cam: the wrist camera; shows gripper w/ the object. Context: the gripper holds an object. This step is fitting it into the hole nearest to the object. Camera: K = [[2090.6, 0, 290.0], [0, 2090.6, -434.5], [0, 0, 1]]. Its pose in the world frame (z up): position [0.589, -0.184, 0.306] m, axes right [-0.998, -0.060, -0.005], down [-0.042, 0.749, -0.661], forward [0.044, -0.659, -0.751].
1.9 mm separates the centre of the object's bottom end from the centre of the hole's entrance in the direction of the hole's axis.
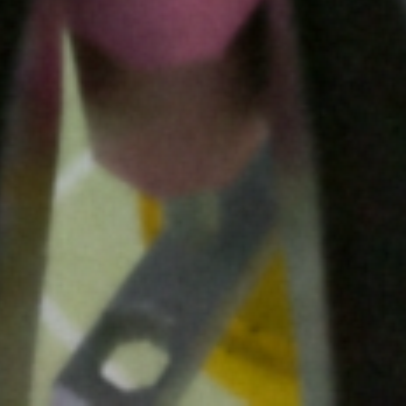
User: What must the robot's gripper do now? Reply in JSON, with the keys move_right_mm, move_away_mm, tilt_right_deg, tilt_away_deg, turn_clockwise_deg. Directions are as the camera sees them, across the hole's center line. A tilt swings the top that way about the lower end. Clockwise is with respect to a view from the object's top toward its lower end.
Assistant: {"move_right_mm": -6.6, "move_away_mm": -8.2, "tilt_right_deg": 0, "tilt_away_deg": 0, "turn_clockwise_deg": 0}
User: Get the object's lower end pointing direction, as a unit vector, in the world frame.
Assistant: [-0.01, 0.00, -1.00]
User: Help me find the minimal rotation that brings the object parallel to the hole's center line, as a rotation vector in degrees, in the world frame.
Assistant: [0, 0, 0]
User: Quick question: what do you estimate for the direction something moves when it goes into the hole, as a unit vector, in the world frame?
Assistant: [0.00, 0.00, -1.00]
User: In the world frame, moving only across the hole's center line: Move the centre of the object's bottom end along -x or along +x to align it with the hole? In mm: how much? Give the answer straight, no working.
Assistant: 4.6 mm +x
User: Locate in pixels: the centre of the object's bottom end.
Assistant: (192, 243)
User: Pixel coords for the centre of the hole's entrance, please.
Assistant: (132, 350)
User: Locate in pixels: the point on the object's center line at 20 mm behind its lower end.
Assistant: (181, 144)
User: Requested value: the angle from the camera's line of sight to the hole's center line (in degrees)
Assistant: 21
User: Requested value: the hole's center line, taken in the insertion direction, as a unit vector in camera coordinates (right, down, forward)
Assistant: [0.01, 0.66, 0.75]
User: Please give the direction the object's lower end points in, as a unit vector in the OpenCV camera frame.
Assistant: [0.01, 0.66, 0.75]
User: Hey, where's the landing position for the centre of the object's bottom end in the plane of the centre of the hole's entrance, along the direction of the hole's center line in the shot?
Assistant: (193, 251)
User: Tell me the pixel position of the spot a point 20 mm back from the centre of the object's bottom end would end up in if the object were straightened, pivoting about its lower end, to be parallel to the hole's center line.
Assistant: (183, 145)
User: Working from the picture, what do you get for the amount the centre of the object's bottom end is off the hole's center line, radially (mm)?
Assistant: 10.5
